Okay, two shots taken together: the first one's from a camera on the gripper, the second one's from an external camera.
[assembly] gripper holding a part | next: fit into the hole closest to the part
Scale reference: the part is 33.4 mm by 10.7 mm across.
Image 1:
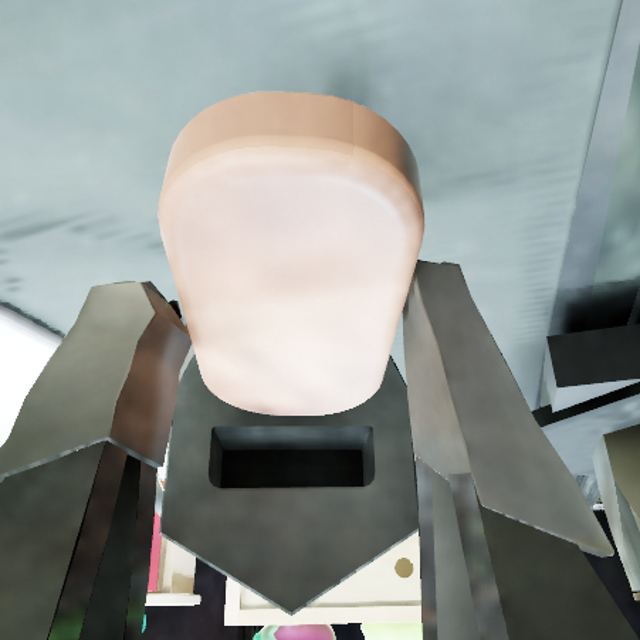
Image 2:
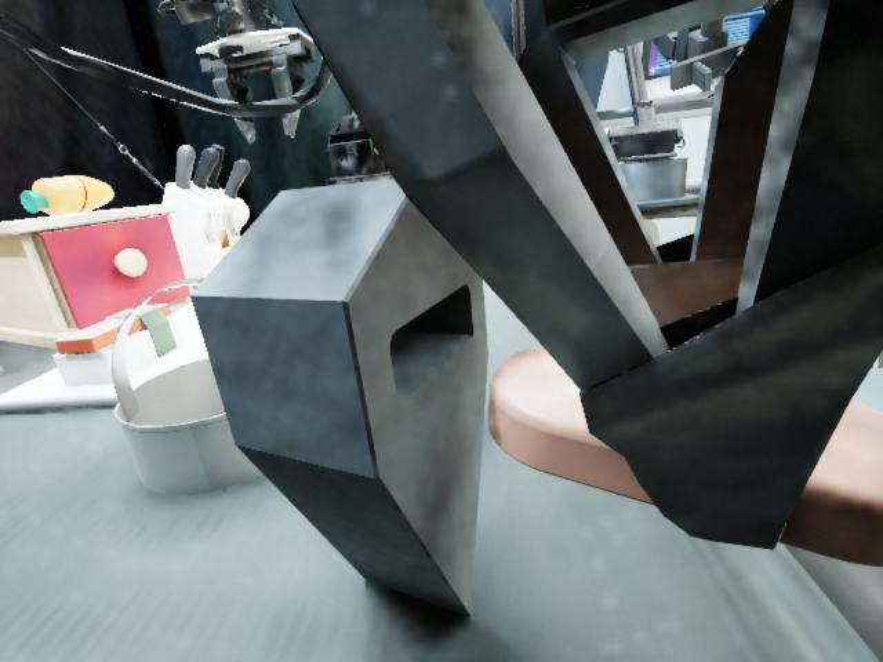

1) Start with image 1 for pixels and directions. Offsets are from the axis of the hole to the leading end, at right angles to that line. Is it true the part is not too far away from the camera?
No

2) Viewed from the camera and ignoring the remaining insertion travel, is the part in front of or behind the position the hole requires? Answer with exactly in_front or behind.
behind

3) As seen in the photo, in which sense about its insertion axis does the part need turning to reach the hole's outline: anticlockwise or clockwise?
anticlockwise

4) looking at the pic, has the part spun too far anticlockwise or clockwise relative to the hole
clockwise

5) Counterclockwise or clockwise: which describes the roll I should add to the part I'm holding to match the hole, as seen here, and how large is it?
Counterclockwise, 2°.

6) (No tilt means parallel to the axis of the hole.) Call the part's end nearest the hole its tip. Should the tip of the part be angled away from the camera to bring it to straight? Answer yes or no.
yes

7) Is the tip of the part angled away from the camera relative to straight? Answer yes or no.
no
